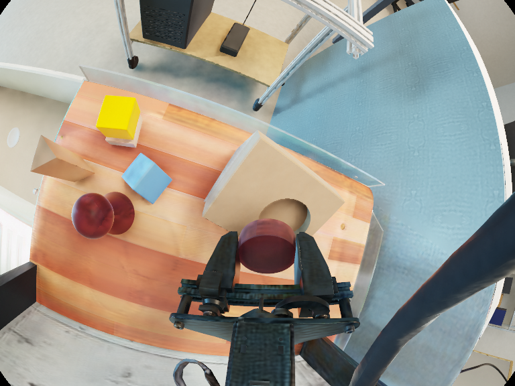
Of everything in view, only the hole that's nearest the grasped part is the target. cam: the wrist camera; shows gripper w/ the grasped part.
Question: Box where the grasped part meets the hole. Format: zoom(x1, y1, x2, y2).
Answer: zoom(190, 140, 360, 310)
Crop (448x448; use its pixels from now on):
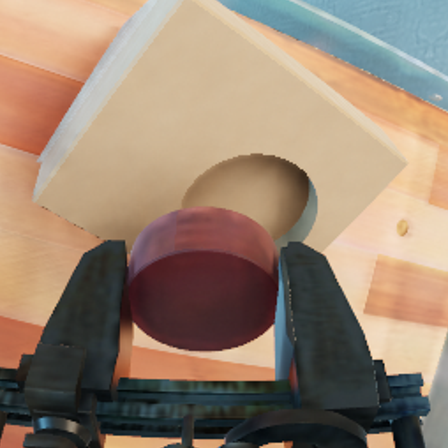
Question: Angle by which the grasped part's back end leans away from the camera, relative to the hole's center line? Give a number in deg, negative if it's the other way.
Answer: 3
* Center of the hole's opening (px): (249, 216)
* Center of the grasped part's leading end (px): (204, 261)
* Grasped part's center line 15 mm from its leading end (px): (203, 302)
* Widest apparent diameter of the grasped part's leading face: 147 px
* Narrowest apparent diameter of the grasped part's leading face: 105 px
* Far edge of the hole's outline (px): (259, 267)
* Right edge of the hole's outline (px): (317, 199)
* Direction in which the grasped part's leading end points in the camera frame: [0.05, -0.53, 0.84]
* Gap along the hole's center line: 16.8 mm
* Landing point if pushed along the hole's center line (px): (198, 226)
